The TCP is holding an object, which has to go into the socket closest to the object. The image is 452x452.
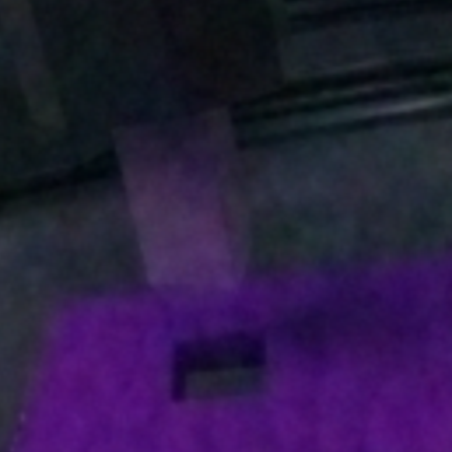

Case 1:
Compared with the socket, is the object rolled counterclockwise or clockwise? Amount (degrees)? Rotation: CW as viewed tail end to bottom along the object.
12.2 degrees clockwise
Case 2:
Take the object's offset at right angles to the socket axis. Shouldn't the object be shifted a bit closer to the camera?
Yes
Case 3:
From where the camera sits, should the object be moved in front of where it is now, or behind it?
in front
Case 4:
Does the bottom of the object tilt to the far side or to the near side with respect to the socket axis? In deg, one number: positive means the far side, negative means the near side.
-3.8
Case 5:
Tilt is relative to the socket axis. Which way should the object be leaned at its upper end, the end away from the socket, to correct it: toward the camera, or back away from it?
Toward the camera
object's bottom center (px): (208, 292)
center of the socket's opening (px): (221, 362)
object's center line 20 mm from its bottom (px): (174, 126)
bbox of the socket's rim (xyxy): [171, 328, 271, 398]
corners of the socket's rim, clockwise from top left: (177, 338), (266, 328), (271, 389), (171, 398)
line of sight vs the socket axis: 51.5 degrees
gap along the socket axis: 9 mm
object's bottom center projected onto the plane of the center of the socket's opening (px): (219, 354)
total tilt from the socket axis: 3.8 degrees
